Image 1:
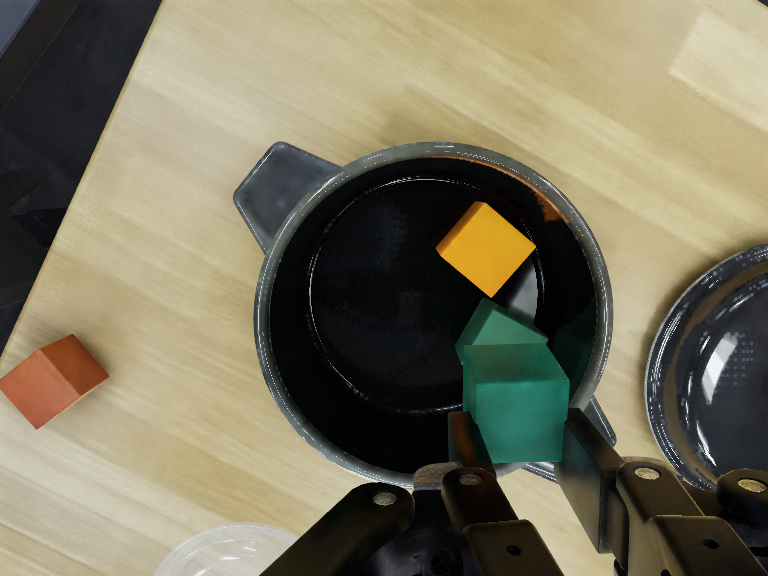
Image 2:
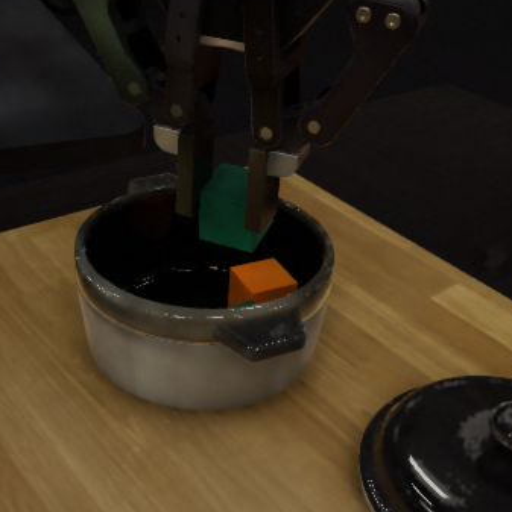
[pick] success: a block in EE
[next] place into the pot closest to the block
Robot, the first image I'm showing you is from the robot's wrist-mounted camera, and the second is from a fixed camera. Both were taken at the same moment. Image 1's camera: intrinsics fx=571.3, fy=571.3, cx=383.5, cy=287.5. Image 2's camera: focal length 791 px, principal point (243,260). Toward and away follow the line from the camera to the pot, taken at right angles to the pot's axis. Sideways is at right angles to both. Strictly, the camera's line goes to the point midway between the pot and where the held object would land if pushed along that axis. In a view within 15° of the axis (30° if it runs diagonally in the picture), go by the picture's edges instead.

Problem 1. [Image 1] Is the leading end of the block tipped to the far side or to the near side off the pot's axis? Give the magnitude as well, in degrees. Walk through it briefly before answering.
Leading end at (503,380)
20 mm back along its center line: (516,413)
If it were straight, that would be at (516,404)
The difference has a component of 8.8 px to the far side
At about 3.36 px/mm, that's 8.8 / 3.36 = 2.6 mm
Its tail end leans asin(2.6 / 20) = 7° that way, so its leading end points to the near side
Answer: Near side, 7°
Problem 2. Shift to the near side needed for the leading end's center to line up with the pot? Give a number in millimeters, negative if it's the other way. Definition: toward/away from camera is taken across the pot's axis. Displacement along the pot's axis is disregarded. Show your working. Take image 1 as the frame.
Image 1: leading end at (503,380), pot at (433,327)
Image 2: leading end at (236,230), pot at (206,239)
Let g be the gap along the axis, d the offset away from image 1's camera, and s the offset to the right in image 1
s ≈ 13.8 mm
In image 1 it looks 21.9 mm out along the axis: 0.25 g + 0.96 d - 0.14 s = 21.9
In image 2 it looks 4.5 mm out along the axis: 0.86 g - 0.51 d - 0.01 s = 4.5
Solving: g = 17.4 mm, d = 20.3 mm
Answer: 20.3
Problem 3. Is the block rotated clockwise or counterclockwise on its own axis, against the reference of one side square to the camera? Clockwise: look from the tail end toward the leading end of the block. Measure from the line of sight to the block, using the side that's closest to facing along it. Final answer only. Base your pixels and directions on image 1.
Clockwise
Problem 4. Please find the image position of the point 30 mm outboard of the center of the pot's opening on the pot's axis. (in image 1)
(440,352)
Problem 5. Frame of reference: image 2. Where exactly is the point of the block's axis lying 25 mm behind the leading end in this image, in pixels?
(237,183)
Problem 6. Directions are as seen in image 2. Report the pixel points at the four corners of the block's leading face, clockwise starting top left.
(222,208), (273,221), (252,253), (199,239)
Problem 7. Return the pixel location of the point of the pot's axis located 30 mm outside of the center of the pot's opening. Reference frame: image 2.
(208,183)
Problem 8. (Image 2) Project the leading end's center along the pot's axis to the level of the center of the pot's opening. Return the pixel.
(234,263)
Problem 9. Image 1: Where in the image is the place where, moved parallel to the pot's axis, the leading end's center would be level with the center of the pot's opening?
(493,363)
